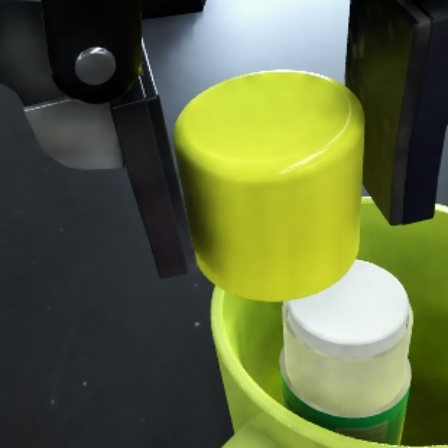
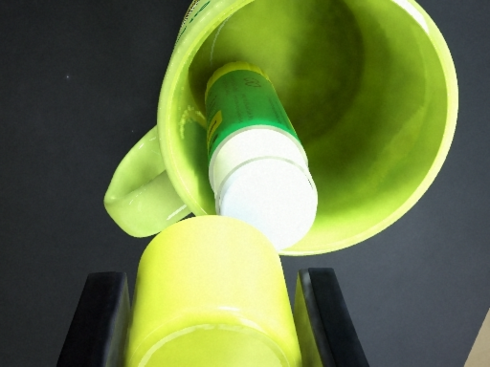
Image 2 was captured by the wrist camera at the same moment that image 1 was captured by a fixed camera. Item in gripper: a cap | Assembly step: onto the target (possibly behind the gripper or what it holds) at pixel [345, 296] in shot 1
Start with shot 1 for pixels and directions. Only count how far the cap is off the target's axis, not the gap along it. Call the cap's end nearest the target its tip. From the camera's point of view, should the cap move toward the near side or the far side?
Toward the far side.

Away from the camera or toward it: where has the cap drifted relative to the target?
Toward it

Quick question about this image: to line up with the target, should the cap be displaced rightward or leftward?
It should be displaced rightward.

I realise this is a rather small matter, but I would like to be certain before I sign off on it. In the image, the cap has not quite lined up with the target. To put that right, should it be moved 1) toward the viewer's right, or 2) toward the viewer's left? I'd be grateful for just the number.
1
